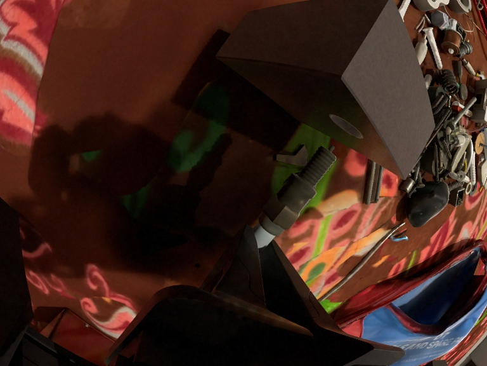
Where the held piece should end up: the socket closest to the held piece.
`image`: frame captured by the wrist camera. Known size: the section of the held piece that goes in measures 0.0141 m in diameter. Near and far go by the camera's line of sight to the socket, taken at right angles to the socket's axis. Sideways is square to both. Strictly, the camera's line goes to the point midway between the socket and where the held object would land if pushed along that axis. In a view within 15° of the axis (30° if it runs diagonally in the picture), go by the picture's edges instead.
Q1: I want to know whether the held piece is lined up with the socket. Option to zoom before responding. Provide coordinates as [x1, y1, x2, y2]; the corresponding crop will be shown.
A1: [210, 40, 410, 240]
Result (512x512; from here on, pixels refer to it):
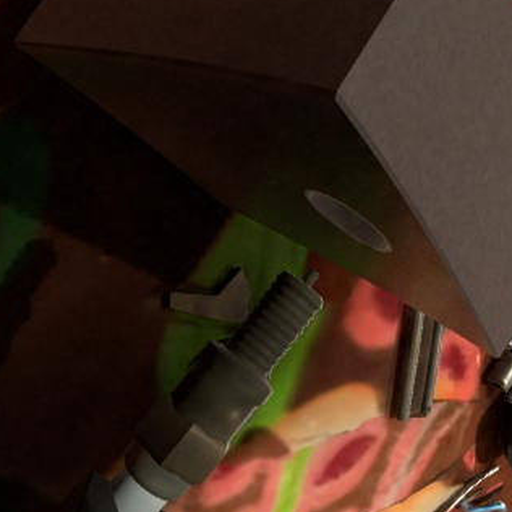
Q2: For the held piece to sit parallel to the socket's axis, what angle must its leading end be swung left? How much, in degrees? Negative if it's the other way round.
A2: 3
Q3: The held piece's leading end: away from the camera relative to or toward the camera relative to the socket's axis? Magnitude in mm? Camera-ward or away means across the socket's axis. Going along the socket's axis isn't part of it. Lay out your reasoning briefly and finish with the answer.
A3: Leading end at (315, 271), socket at (348, 221)
Gap along the axis ≈ 9.4 mm
Pushed straight in, it lands at (344, 225)
Its miss has a component of 5.8 px away from the camera
Scale that way ≈ 1.28 px/mm
Offset = 5.8 / 1.28 = 4.5 mm
Final answer: Away, 4.5 mm
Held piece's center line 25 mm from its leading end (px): (225, 387)
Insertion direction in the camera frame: [0.54, -0.81, -0.21]
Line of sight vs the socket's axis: 77 degrees
